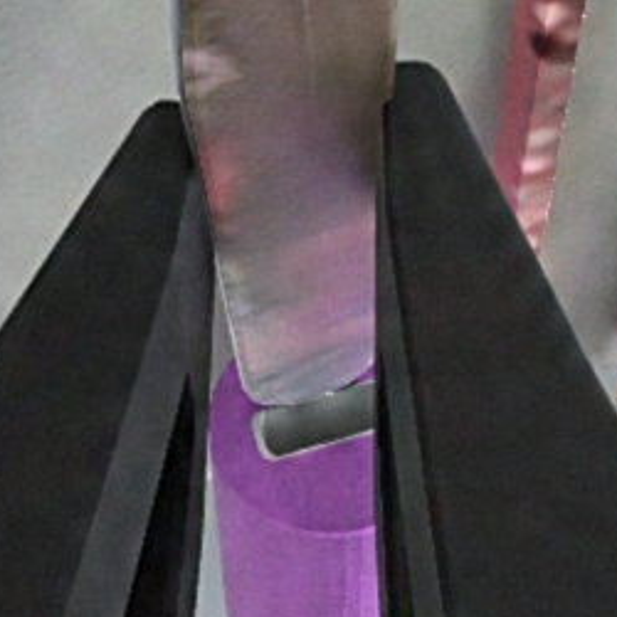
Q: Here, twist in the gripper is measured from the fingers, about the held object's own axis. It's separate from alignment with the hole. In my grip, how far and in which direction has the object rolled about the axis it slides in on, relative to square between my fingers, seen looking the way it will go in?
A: 18° counterclockwise
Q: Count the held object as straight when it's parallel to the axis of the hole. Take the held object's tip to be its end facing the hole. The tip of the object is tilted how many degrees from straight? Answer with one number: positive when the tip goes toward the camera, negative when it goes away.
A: -18°
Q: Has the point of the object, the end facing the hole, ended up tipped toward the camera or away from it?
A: Away from it
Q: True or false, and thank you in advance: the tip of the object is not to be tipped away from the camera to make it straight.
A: True
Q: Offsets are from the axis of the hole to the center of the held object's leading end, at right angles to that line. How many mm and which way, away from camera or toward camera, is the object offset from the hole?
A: 4 mm toward the camera.
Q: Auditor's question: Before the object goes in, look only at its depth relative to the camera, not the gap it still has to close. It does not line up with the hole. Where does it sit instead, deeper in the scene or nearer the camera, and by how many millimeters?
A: Nearer the camera, 4 mm
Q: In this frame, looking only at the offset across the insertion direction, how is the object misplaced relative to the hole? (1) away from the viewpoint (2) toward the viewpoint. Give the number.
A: 2
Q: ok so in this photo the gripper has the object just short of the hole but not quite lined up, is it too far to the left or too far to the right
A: too far to the left
